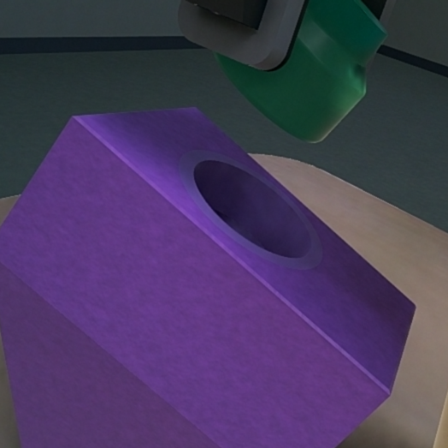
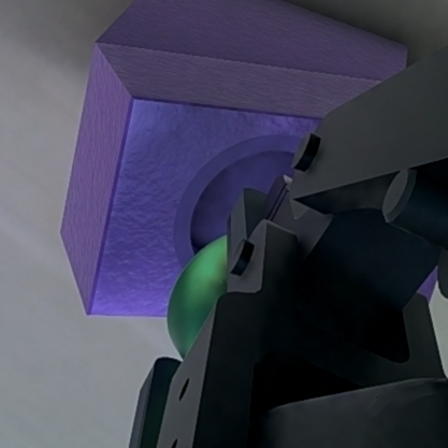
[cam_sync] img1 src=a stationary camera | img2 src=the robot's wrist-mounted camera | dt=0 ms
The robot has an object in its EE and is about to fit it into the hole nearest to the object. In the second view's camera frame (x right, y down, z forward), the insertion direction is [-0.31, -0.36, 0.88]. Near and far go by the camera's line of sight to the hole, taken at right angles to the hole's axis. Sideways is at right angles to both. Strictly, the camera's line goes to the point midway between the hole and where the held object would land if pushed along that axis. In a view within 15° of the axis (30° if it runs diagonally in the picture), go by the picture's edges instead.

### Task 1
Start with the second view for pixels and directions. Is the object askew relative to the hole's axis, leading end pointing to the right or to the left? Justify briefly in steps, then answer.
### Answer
Leading end at (241, 297)
10 mm back along its center line: (263, 326)
If it were straight, that would be at (259, 326)
The difference has a component of 3.3 px to the right
At about 5.44 px/mm, that's 3.3 / 5.44 = 0.6 mm
Its rear end leans asin(0.6 / 10) = 3° that way, so its leading end points to the left
Answer: left
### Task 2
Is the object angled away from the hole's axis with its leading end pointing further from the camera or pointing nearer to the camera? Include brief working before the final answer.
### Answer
If it were straight, the object would be seen about 38° from end-on
It's seen about 41° from end-on
Its rear end leans 41 - 38 = 3° further from the camera, so its leading end points nearer to the camera
Answer: nearer
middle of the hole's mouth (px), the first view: (256, 208)
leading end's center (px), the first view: (268, 92)
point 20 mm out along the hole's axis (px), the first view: (305, 148)
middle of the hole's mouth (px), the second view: (263, 221)
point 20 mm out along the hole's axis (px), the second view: (298, 266)
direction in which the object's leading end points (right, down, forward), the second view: [-0.39, -0.37, 0.84]
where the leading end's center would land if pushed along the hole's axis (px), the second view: (203, 236)
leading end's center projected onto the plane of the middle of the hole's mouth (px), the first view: (206, 174)
